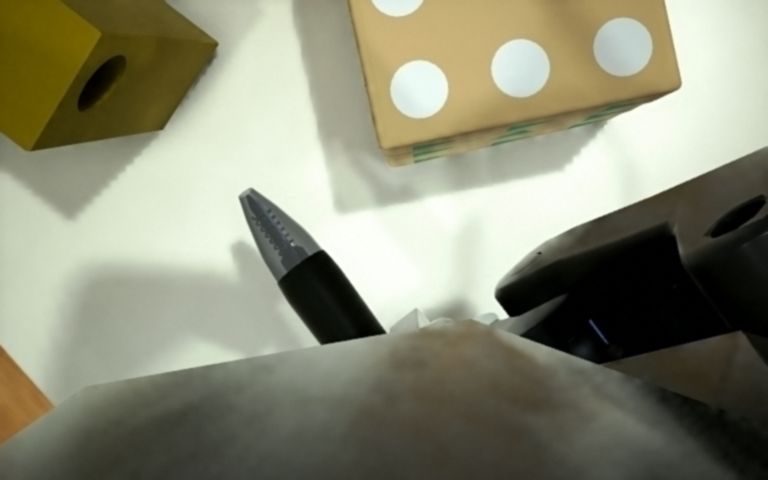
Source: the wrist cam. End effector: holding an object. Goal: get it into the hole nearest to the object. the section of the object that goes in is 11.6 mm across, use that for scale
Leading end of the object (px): (245, 192)
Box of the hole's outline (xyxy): [77, 55, 126, 112]
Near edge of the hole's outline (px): (91, 75)
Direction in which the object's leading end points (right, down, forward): [-0.60, -0.79, 0.12]
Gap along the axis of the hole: 34 mm
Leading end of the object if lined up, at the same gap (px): (244, 193)
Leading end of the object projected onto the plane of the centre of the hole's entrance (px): (103, 84)
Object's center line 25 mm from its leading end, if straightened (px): (350, 272)

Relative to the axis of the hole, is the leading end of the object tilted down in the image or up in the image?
Up

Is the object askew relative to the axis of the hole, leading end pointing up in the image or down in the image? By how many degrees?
Up, 16°

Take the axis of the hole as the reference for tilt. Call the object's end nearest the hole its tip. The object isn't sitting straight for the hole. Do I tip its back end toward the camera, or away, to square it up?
Away
